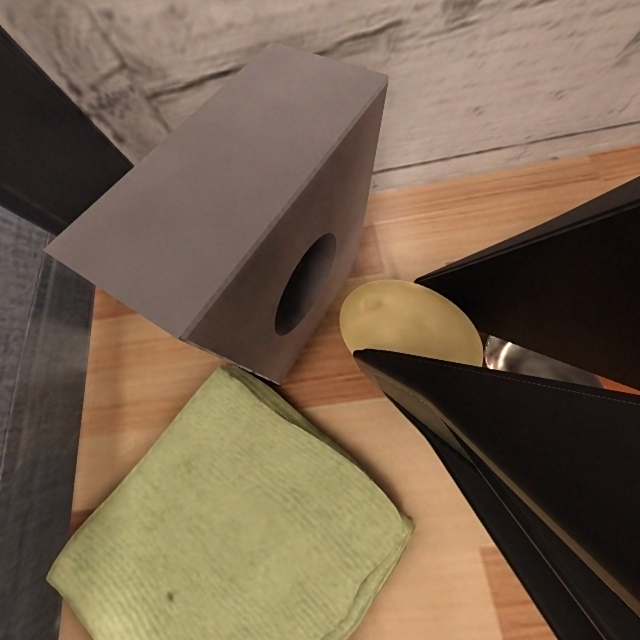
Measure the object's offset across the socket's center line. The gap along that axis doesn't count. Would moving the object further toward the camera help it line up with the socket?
Yes
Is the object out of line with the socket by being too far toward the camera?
No
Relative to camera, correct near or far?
Near
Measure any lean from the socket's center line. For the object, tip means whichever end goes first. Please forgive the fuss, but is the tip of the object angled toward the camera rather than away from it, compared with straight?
Yes
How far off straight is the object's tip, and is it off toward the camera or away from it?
9.8°, toward the camera
